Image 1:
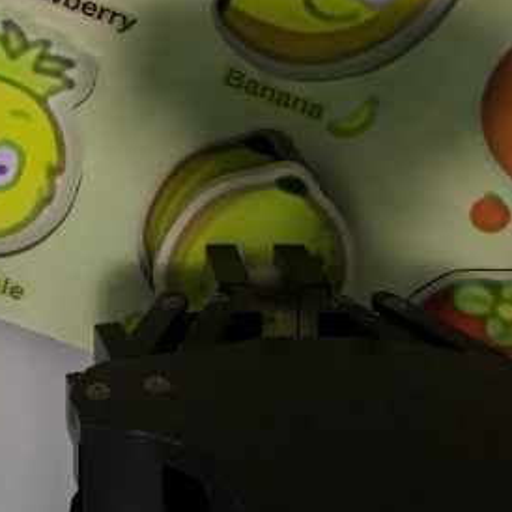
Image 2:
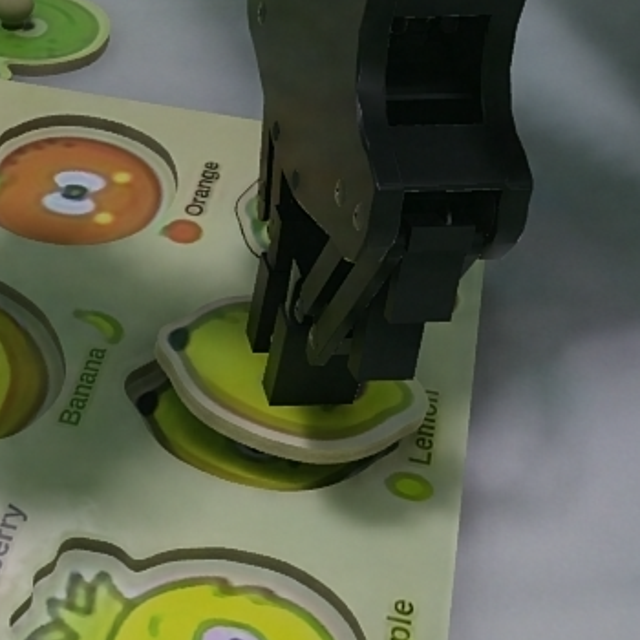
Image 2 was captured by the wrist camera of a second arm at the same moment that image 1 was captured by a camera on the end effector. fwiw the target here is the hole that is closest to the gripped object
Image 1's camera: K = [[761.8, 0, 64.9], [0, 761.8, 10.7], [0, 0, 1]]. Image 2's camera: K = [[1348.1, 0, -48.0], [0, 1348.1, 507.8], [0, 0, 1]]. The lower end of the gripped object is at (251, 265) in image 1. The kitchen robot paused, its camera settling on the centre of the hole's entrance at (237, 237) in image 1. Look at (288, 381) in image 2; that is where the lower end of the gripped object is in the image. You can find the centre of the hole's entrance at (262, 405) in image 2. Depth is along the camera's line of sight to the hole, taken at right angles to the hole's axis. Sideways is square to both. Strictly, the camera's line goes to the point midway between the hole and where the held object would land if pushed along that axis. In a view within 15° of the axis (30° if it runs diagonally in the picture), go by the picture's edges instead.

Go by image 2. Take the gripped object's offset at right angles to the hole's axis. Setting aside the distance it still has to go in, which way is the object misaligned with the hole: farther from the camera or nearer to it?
Farther
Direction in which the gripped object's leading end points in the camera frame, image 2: [-0.08, 0.68, 0.73]
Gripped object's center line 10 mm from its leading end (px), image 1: (260, 287)
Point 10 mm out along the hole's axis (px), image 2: (269, 370)
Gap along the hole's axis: 4 mm
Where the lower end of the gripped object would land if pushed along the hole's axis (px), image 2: (284, 396)
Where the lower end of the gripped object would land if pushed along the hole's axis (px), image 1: (247, 258)
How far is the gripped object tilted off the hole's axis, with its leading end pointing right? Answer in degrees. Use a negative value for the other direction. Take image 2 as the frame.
-5
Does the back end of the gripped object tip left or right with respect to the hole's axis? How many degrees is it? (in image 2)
5° right
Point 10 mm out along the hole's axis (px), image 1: (245, 254)
